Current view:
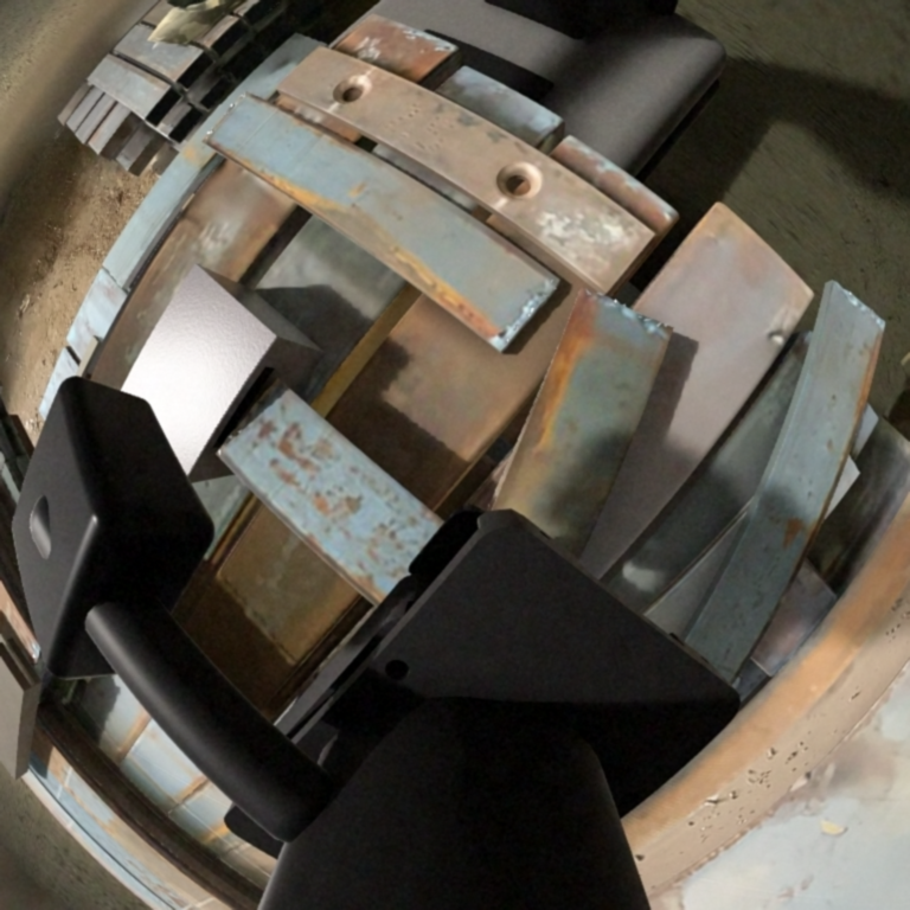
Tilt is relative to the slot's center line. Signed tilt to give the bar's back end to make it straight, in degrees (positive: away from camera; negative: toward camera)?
+4°
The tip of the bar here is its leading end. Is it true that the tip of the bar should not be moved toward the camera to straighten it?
No
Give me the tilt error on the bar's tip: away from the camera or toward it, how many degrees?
Away from the camera, 4°
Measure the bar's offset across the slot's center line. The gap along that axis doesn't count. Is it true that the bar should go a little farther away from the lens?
No
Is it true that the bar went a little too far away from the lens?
Yes
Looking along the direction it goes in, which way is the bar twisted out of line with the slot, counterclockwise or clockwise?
It's twisted 14° clockwise out of line.
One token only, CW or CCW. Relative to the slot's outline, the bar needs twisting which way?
CCW
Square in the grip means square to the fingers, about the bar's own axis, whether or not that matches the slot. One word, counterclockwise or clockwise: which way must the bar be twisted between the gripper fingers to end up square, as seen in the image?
counterclockwise
